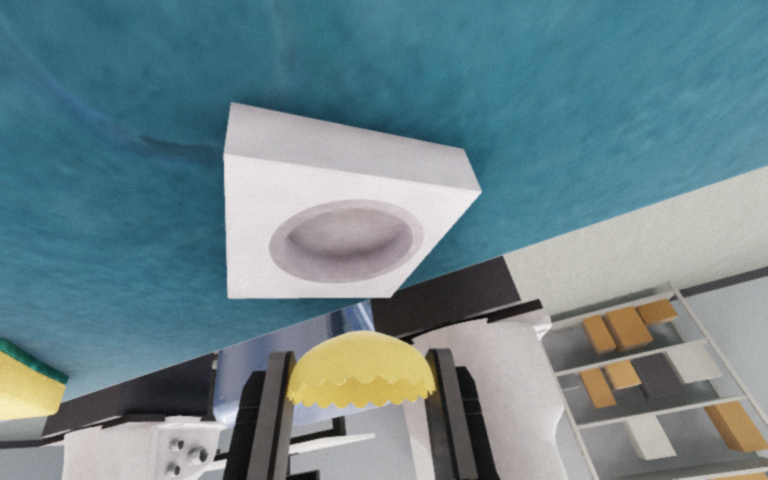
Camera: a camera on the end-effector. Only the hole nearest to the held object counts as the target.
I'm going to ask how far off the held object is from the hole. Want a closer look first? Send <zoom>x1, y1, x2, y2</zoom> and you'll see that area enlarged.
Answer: <zoom>250, 150, 530, 430</zoom>
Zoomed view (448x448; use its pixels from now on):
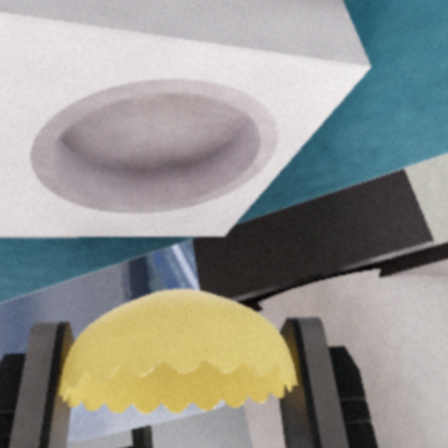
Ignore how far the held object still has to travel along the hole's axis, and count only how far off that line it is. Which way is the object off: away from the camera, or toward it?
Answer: away
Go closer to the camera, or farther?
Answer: Closer.
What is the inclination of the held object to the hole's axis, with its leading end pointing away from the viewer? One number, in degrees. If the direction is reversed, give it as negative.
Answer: 1
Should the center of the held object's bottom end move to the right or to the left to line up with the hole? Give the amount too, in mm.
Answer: 0.0 mm
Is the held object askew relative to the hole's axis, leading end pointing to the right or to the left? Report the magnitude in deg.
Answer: right, 6°
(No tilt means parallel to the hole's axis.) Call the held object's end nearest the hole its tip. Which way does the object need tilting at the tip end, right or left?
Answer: Left
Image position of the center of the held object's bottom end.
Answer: [177, 300]
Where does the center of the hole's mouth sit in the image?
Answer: [159, 158]
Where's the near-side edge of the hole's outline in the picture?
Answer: [151, 93]
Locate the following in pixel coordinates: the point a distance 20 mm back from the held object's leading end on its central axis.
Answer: [179, 397]
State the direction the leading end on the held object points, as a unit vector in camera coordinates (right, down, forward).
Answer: [-0.06, -0.83, 0.56]
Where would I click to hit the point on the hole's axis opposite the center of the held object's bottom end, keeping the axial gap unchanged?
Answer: [175, 283]
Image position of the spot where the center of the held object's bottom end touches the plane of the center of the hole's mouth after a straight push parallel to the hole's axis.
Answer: [162, 183]
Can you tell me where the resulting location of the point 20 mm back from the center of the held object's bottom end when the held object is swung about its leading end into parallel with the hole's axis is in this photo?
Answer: [189, 396]
